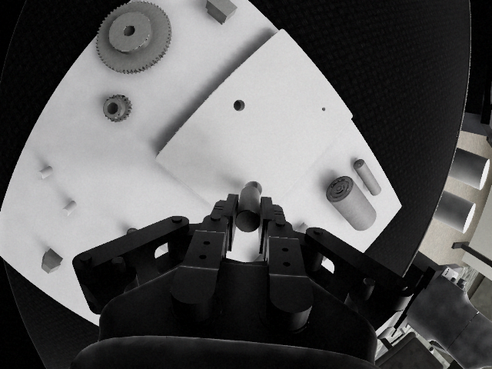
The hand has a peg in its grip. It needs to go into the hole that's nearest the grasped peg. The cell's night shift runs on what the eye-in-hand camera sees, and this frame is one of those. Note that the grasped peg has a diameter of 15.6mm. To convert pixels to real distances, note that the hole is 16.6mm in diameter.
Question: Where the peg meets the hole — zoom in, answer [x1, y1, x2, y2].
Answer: [200, 140, 300, 240]
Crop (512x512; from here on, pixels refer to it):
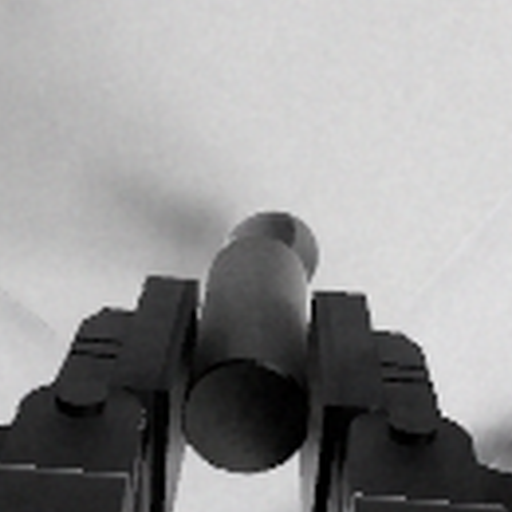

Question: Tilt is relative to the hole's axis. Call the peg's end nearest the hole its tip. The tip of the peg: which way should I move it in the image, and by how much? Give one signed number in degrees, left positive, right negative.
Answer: 16°

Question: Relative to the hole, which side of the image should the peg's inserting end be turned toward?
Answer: Left

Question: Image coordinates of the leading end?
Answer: [257, 282]

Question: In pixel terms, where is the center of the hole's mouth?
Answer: [269, 259]

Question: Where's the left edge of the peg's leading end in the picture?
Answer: [207, 281]

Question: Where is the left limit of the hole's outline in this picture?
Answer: [220, 263]

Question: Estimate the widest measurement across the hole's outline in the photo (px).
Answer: 101

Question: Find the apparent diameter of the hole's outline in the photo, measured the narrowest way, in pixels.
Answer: 90

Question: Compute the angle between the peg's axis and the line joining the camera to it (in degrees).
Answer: 20

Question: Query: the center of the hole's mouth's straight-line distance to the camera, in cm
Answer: 20.0 cm

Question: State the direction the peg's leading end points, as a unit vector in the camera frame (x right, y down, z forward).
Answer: [0.05, -0.29, 0.96]

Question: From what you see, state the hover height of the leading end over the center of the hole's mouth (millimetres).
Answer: 11

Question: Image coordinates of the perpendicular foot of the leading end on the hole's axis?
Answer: [288, 282]

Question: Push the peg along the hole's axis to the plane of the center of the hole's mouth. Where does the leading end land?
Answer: [240, 259]
